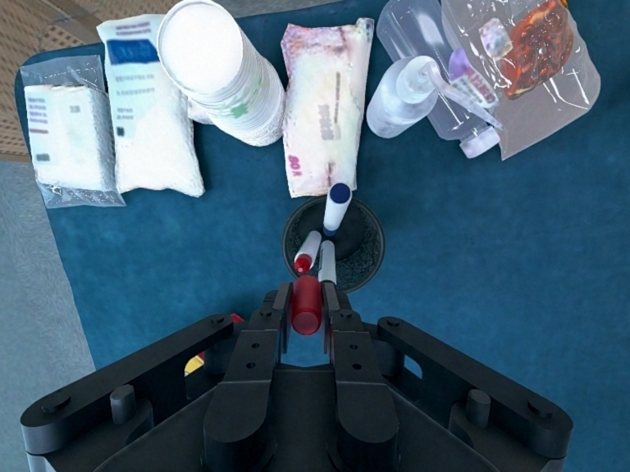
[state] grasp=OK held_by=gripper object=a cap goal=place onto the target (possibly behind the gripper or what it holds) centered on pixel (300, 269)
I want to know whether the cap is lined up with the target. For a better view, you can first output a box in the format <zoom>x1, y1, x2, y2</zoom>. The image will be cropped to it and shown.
<zoom>260, 230, 360, 330</zoom>
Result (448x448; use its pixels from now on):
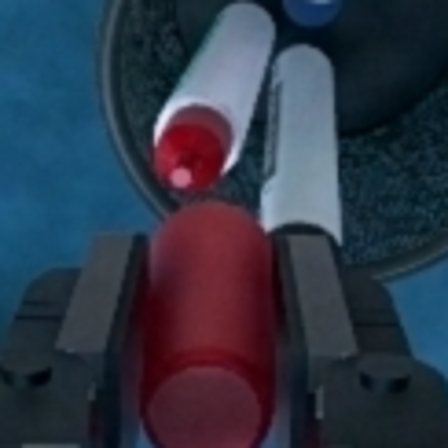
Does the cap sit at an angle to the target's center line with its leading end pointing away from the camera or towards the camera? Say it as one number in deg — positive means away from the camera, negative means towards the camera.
1.1
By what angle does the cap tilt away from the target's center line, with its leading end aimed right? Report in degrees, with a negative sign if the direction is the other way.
-3.5
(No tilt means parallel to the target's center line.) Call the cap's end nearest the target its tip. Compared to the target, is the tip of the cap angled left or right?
Left.
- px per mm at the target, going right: 6.1
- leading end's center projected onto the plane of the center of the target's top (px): x=224, y=193
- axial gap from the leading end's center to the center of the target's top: 2.9 cm
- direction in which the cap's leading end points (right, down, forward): [-0.02, -0.18, 0.98]
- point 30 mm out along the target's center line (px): x=160, y=244
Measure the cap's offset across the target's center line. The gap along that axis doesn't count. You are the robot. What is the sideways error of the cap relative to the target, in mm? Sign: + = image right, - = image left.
+8 mm
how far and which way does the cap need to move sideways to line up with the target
8 mm left
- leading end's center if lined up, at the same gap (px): x=161, y=241
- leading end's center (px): x=211, y=259
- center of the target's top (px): x=181, y=177
